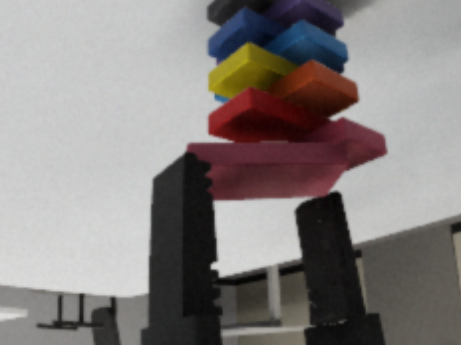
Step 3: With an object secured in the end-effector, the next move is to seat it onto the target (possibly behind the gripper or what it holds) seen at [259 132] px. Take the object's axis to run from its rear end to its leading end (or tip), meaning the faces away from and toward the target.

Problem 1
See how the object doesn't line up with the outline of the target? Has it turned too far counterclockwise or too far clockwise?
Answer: counterclockwise
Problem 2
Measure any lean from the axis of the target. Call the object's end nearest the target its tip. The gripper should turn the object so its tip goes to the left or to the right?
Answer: So the tip goes to the right.
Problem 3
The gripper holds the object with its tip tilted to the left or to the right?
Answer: The tip is tilted to the left.
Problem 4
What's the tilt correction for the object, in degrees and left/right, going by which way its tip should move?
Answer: 7.2° right
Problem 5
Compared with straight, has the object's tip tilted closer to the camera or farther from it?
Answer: Farther from the camera.
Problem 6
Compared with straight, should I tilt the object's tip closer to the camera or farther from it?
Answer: Closer to the camera.
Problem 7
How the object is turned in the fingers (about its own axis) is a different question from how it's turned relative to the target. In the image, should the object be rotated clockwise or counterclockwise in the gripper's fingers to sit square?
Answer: clockwise
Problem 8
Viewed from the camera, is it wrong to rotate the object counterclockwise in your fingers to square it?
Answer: Yes
